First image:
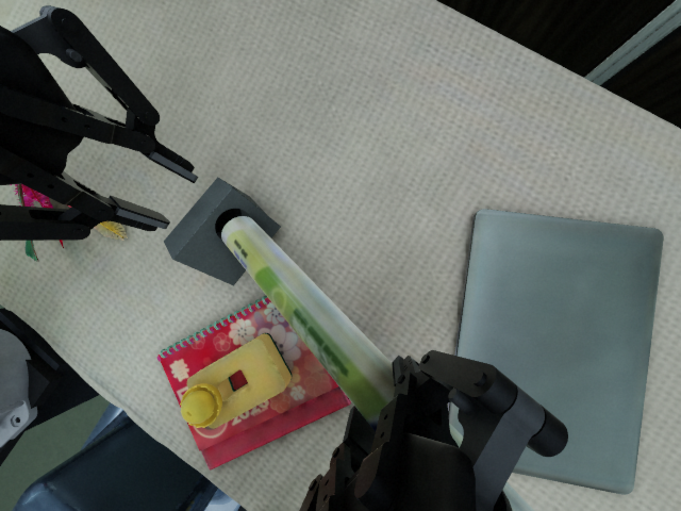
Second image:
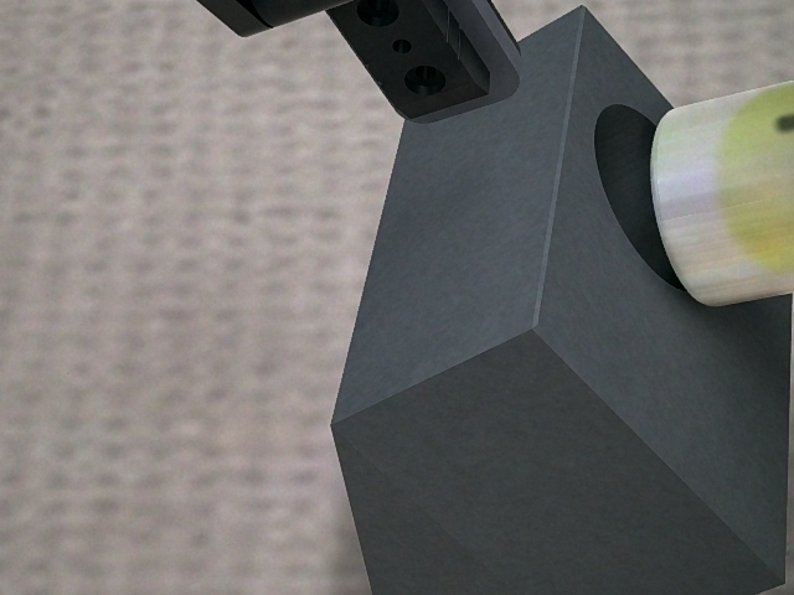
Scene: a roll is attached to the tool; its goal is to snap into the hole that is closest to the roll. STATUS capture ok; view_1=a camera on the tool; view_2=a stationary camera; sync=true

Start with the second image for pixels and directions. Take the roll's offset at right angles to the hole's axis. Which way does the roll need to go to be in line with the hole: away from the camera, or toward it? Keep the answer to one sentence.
It needs to go toward the camera.
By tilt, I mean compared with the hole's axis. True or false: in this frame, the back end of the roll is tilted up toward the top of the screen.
False
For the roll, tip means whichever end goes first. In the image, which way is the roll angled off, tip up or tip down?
Tip up
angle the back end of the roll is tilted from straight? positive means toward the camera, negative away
-2°
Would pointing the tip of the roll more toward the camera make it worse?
Yes
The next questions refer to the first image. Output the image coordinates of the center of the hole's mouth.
(234, 226)
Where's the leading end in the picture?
(238, 230)
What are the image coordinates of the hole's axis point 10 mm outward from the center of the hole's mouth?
(238, 229)
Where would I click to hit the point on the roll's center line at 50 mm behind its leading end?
(263, 258)
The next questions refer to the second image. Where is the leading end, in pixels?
(688, 208)
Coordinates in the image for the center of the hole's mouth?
(656, 197)
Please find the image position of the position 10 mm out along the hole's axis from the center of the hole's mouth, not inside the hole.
(700, 175)
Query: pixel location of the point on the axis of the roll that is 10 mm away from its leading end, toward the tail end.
(738, 198)
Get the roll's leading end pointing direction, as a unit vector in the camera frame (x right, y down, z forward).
[-0.85, 0.17, 0.49]
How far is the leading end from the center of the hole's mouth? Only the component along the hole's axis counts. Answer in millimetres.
4 mm
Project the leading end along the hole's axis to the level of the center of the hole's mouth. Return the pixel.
(669, 218)
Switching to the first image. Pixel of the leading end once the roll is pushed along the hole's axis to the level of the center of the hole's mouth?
(237, 229)
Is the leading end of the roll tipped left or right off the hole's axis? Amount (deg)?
left, 3 deg
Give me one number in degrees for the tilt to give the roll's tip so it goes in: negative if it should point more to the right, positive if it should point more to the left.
-3°
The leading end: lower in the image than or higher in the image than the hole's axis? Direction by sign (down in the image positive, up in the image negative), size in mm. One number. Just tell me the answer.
+5
